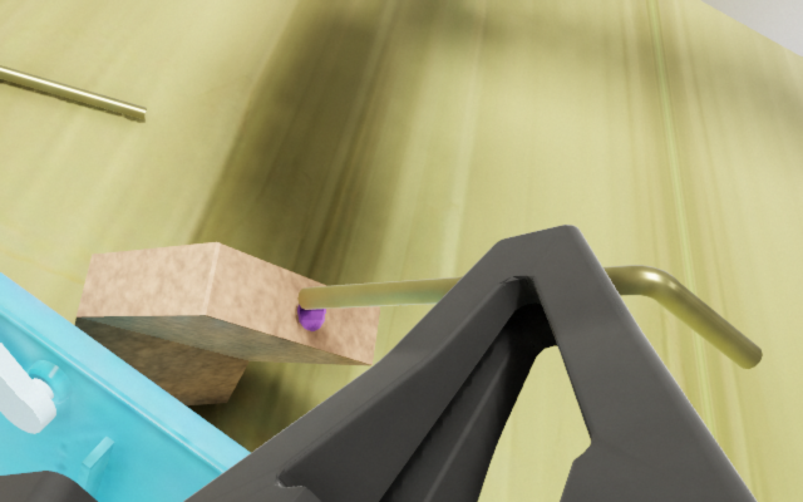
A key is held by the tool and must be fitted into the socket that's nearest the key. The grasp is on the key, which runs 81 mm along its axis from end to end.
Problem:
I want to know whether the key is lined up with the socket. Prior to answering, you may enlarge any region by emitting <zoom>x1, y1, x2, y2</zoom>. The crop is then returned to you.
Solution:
<zoom>220, 190, 460, 430</zoom>
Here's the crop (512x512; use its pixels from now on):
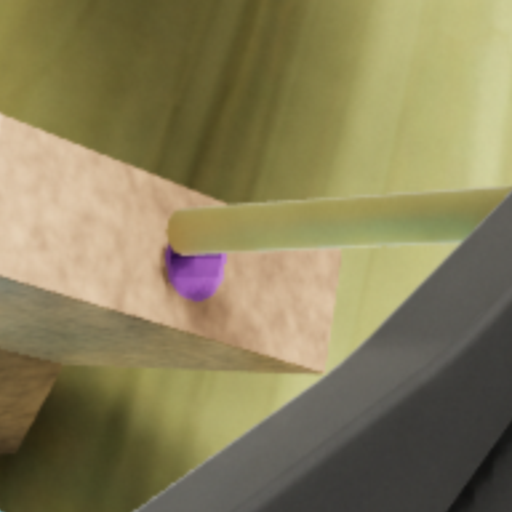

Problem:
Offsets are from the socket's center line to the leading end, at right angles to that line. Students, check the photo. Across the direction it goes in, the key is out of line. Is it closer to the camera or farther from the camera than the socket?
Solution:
Closer

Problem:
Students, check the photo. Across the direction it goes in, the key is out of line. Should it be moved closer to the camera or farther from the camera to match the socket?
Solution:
Farther

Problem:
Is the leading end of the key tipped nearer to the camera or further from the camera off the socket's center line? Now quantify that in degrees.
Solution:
0°

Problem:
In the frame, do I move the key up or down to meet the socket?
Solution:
down

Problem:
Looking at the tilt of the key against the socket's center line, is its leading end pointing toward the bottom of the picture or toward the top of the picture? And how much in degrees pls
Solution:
Down, 1°

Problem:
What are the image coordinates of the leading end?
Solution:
(182, 231)

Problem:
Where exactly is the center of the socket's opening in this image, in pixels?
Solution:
(196, 258)

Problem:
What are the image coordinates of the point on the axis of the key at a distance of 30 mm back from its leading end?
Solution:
(440, 218)

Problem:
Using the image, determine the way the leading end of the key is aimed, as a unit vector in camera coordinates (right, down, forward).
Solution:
[-0.80, 0.07, 0.59]

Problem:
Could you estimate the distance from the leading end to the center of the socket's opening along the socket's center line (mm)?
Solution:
3.6 mm

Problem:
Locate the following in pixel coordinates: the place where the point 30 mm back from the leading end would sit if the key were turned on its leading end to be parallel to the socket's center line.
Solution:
(440, 224)

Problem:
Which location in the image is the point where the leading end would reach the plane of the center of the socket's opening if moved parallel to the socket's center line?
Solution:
(155, 232)
